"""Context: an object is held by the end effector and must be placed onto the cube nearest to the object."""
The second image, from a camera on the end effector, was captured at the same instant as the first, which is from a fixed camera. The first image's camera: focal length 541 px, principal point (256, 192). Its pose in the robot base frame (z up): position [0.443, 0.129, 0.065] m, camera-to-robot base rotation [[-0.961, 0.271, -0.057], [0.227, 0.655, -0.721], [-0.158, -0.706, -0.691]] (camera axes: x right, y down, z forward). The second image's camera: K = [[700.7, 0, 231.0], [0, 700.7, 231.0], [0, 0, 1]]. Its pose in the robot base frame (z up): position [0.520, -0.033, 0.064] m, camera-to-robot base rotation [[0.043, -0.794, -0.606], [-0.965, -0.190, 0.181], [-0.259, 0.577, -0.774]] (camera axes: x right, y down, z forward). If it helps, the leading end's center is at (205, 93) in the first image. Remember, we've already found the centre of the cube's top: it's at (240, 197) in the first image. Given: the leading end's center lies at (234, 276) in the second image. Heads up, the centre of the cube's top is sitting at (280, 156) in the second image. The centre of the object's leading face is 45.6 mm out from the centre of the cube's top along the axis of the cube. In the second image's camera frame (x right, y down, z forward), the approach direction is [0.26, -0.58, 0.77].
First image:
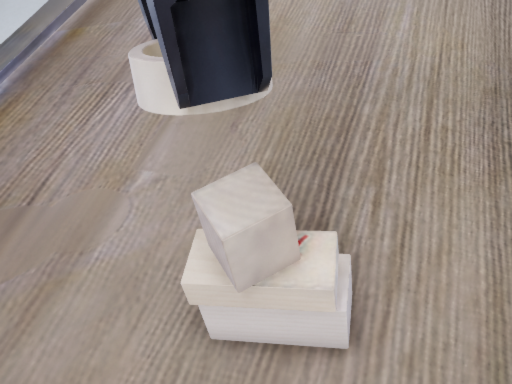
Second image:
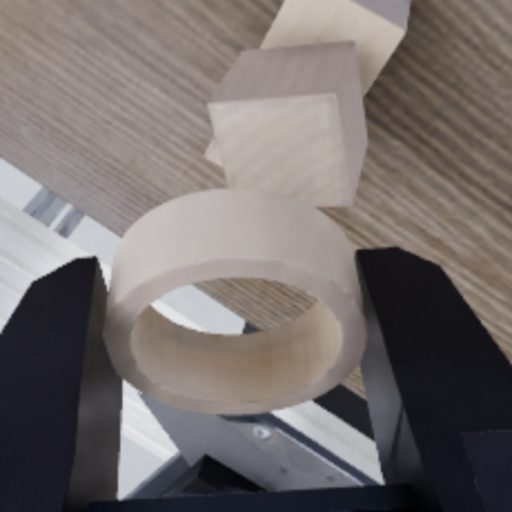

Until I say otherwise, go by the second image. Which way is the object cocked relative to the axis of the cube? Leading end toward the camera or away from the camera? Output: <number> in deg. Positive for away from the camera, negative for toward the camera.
-3

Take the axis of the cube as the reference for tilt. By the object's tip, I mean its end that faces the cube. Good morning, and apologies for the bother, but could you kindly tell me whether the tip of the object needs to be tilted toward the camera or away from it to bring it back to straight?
Away

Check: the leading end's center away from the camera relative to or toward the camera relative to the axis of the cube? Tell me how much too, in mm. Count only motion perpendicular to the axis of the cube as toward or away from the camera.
toward, 2 mm

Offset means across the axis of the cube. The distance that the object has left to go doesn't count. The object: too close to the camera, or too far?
Too close

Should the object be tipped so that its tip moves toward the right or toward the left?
Its tip should move toward the right.

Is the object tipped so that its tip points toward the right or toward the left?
Its tip points toward the left.
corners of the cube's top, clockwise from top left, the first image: (188, 191), (256, 159), (294, 204), (221, 241)
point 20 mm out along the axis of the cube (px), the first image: (229, 156)
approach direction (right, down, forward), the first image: [0.16, 0.71, 0.69]
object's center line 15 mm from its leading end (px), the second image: (236, 347)
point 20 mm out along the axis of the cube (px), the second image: (260, 204)
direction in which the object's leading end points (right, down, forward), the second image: [-0.02, -0.70, 0.71]
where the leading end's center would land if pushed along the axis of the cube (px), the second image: (286, 148)
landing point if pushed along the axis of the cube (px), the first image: (233, 197)
